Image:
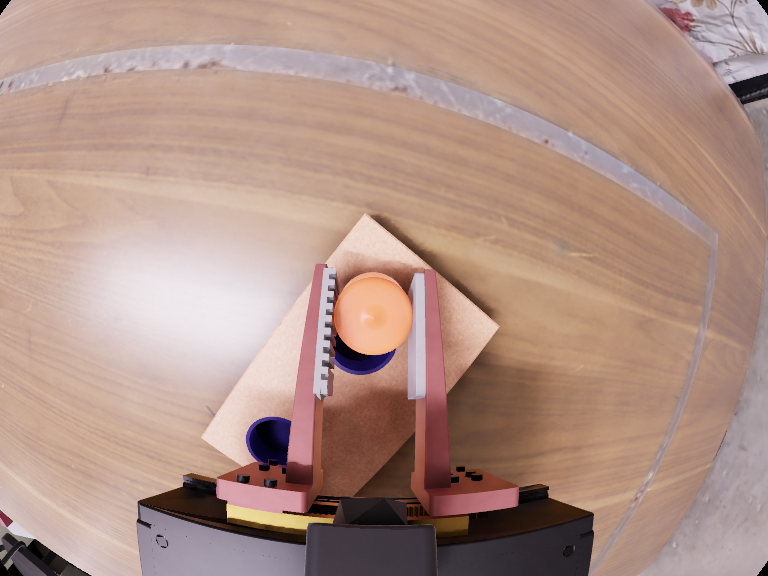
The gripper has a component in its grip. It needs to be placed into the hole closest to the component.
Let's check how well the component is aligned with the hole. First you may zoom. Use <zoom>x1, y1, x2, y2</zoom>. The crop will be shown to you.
<zoom>260, 160, 520, 420</zoom>
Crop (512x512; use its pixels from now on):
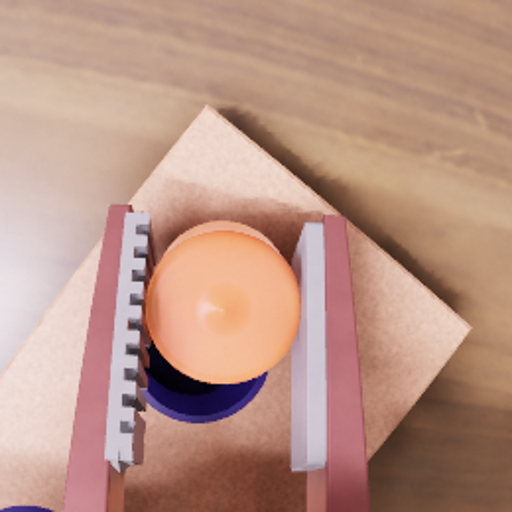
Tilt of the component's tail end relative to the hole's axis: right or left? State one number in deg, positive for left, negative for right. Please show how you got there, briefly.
Leading end at (222,287)
20 mm back along its center line: (223,305)
If it were straight, that would be at (234,303)
The difference has a component of 10.8 px left
At about 5.68 px/mm, that's 10.8 / 5.68 = 1.9 mm
Its tail end leans asin(1.9 / 20) = 5° that way, so its leading end points right
Answer: 5
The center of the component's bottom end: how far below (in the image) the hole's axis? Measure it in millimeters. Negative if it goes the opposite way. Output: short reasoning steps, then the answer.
Leading end at (222,287), hole at (199,355)
Gap along the axis ≈ 5.0 mm
Pushed straight in, it lands at (219,283)
Its miss has a component of 71.2 px up in the image
Scale that way ≈ 4.56 px/mm
Offset = 71.2 / 4.56 = 15.6 mm
Answer: -15.6
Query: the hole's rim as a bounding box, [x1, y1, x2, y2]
[135, 292, 263, 415]
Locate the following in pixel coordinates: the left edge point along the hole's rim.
(135,356)
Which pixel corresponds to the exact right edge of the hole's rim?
(263,353)
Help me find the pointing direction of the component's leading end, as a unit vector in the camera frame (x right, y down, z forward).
[-0.04, -0.10, 0.99]
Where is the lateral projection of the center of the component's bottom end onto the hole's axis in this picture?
(201,361)
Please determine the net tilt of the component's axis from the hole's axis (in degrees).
5°
